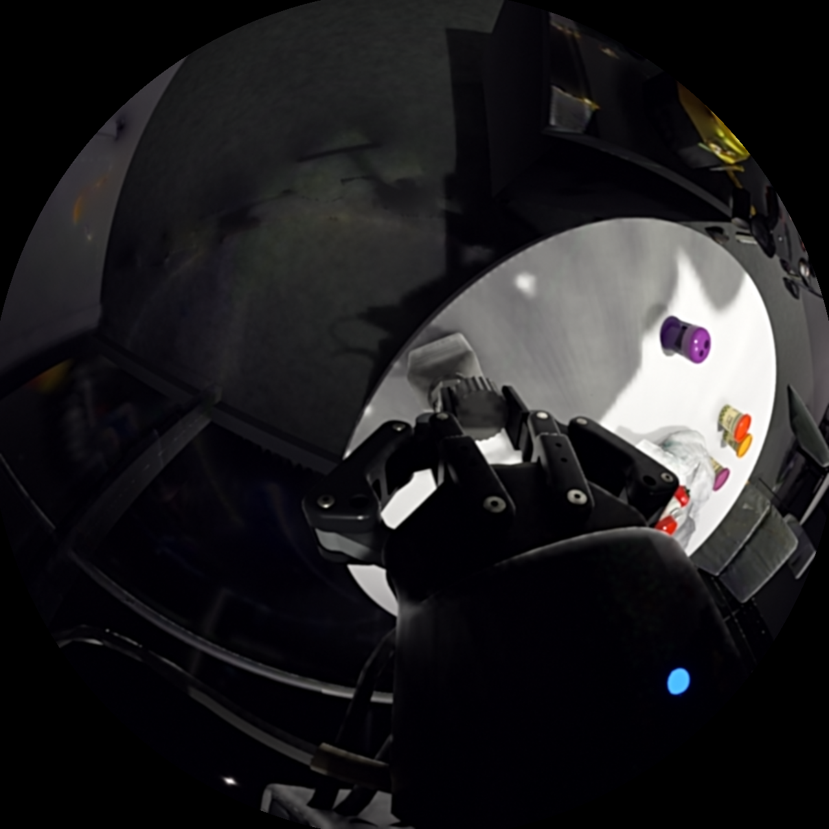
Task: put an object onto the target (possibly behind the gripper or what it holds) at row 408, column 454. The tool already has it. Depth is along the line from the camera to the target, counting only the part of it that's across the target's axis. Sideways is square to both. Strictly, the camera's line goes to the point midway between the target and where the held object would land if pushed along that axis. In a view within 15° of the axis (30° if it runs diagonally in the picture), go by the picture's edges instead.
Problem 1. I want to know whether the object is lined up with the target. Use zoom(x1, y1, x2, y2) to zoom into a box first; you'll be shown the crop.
zoom(390, 290, 550, 450)
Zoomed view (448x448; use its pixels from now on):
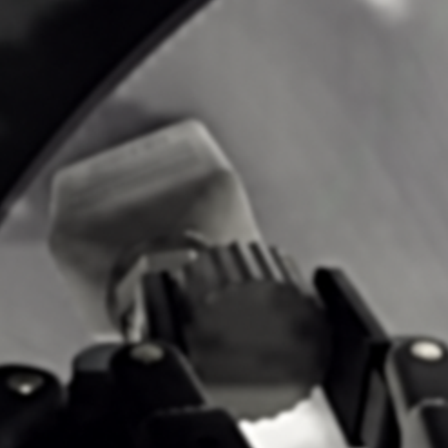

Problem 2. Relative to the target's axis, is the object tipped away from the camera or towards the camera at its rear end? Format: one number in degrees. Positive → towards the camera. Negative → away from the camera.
0

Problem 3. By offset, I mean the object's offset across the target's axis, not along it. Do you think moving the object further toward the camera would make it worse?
Yes

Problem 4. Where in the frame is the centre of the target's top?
[179, 331]

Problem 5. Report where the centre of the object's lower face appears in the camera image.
[237, 313]

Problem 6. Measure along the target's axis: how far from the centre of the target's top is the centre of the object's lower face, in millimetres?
8.9 mm

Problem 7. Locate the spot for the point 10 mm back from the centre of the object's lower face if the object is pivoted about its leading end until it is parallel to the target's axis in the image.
[246, 334]

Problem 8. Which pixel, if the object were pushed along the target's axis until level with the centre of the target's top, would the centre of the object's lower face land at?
[230, 295]
